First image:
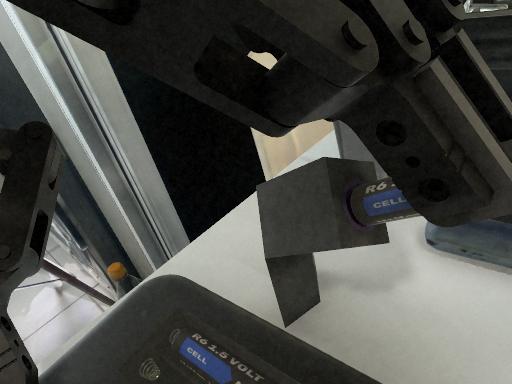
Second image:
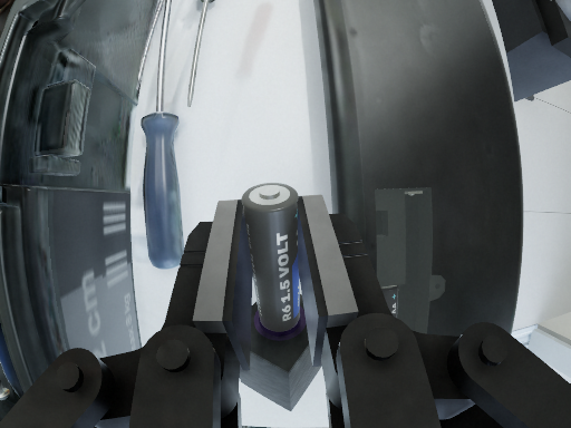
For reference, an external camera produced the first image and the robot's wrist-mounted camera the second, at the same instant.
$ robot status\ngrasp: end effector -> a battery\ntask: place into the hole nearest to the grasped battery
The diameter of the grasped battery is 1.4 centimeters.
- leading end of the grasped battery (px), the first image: (363,205)
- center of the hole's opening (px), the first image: (361,204)
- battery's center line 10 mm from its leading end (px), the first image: (388,199)
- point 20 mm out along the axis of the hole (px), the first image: (415,191)
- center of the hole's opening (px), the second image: (280,318)
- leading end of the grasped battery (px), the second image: (279,316)
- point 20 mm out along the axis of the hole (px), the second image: (277,279)
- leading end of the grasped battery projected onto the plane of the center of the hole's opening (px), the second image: (279,317)
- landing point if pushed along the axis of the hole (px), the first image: (362,206)
